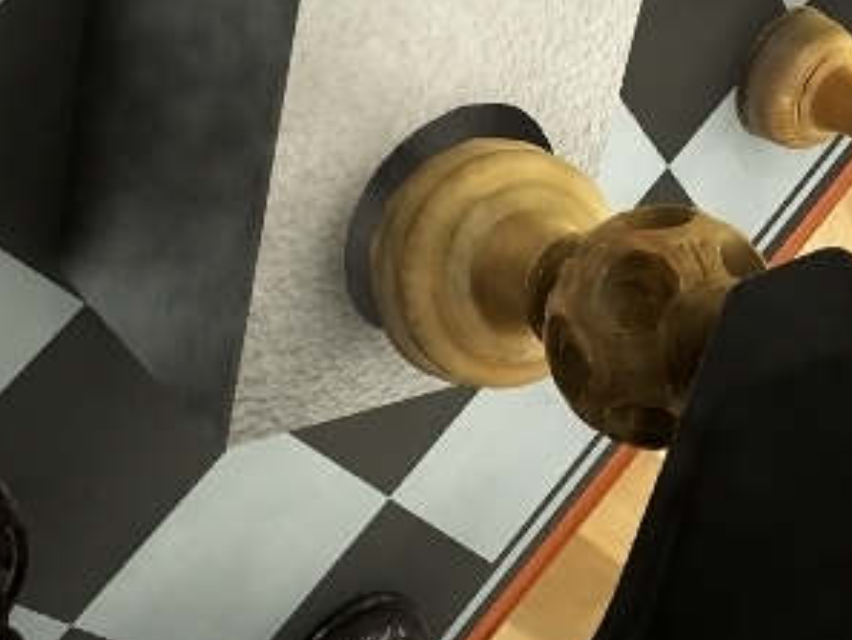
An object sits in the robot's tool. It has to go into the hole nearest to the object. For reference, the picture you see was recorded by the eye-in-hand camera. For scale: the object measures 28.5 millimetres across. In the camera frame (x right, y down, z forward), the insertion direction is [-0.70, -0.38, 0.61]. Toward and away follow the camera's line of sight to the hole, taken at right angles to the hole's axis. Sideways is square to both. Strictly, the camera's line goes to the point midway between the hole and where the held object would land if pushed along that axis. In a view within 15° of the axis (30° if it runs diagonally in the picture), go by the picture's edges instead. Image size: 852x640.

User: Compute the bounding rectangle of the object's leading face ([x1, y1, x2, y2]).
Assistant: [367, 138, 596, 383]
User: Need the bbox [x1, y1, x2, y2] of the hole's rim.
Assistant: [344, 103, 555, 333]
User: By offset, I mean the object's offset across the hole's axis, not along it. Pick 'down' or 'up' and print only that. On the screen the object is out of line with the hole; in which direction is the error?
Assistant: down
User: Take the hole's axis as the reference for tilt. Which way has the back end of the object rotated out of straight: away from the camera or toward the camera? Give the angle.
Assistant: Toward the camera, 26.6°
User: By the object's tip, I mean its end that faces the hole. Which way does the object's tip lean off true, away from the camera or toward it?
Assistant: Away
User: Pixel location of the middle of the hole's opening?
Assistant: [455, 220]
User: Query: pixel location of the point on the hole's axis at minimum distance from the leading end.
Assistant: [490, 247]
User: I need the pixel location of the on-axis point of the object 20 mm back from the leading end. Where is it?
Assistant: [560, 283]
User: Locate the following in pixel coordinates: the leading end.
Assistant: [486, 260]
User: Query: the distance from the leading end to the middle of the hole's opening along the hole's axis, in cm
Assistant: 0.7
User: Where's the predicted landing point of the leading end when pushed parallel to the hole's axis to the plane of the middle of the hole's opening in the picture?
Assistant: [450, 233]
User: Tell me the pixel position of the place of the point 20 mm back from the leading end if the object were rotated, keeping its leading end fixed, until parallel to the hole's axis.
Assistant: [597, 345]
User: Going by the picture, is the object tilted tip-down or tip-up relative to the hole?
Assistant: tip-down
